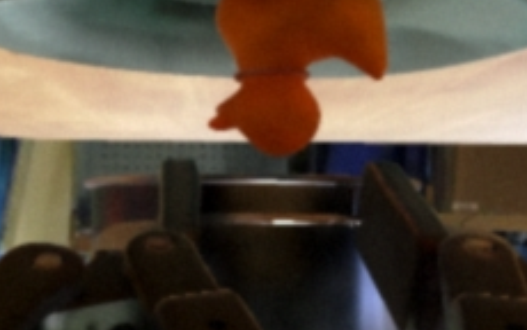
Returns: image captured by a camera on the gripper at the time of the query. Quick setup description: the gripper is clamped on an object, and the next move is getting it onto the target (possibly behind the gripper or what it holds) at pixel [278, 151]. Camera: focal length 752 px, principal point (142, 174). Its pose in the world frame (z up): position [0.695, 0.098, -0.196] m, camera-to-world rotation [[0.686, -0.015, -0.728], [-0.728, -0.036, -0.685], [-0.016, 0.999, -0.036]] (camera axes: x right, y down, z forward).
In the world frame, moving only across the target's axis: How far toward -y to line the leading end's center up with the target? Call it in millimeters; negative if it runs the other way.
5.3
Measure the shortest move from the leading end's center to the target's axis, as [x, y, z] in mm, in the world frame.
[7.2, -5.3, 0.0]
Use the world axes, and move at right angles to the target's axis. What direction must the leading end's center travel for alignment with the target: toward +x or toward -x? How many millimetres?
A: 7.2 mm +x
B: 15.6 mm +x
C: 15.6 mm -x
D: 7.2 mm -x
A
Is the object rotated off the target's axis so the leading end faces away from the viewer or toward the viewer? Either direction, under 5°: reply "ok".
ok
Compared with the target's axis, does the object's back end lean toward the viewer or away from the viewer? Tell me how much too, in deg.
toward, 1°
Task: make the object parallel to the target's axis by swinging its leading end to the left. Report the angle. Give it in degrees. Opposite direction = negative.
-1
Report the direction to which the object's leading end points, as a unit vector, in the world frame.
[-0.02, -0.01, -1.00]
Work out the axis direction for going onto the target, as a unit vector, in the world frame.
[0.00, 0.00, -1.00]
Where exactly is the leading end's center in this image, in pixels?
(247, 181)
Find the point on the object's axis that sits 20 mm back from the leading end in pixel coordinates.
(247, 250)
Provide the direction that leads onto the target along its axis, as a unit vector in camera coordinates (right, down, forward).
[0.02, -1.00, 0.04]
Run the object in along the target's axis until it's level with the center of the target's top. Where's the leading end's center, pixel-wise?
(247, 151)
